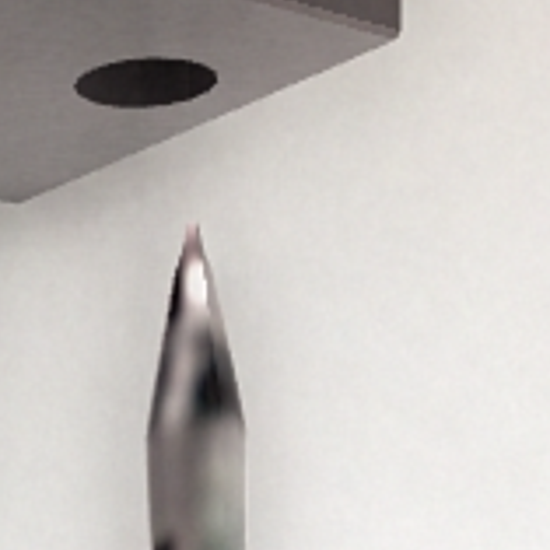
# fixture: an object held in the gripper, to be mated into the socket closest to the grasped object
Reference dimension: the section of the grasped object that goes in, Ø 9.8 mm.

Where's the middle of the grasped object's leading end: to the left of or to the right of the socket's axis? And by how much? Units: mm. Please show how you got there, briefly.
Leading end at (192, 224), socket at (145, 83)
Gap along the axis ≈ 9.1 mm
Pushed straight in, it lands at (190, 119)
Its miss has a component of 43.5 px to the right
Scale that way ≈ 11.16 px/mm
Offset = 43.5 / 11.16 = 3.9 mm
=> 3.9 mm right
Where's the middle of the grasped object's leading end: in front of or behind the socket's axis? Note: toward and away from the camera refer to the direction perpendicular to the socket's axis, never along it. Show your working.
Leading end at (192, 224), socket at (145, 83)
Gap along the axis ≈ 9.1 mm
Pushed straight in, it lands at (190, 119)
Its miss has a component of 38.1 px away from the viewer
Scale that way ≈ 3.71 px/mm
Offset = 38.1 / 3.71 = 10.3 mm
=> Behind
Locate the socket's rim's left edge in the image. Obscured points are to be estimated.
(73, 88)
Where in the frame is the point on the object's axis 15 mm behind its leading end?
(194, 391)
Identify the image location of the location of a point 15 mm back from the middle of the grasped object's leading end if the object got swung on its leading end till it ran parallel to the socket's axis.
(196, 391)
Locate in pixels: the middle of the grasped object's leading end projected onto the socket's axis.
(149, 196)
